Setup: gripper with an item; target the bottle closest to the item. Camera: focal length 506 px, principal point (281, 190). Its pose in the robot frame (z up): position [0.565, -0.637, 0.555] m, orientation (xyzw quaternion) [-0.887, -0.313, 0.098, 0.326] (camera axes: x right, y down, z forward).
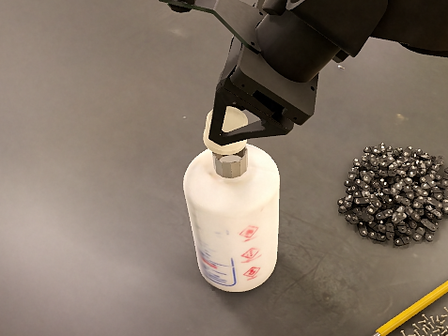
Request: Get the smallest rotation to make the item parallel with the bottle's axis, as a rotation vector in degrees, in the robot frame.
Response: [5, -7, 0]
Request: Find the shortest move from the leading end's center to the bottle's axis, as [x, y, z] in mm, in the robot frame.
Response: [8.6, -3.4, 0.0]
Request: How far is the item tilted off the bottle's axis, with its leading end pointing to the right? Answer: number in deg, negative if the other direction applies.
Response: -8
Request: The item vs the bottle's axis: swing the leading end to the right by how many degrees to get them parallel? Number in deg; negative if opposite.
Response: 8
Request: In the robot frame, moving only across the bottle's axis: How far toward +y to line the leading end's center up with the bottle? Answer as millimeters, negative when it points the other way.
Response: -3.4
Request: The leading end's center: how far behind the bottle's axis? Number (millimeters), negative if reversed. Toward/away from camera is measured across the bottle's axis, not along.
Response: 8.5
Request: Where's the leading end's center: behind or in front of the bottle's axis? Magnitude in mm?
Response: 8.5 mm behind
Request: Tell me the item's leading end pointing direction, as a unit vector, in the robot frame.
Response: [-0.12, -0.08, -0.99]
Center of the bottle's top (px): (229, 150)
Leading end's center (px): (225, 139)
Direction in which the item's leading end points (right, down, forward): [-0.18, 0.62, 0.77]
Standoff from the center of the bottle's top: 6.3 mm
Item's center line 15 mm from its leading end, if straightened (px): (224, 127)
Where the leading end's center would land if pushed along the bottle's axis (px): (225, 144)
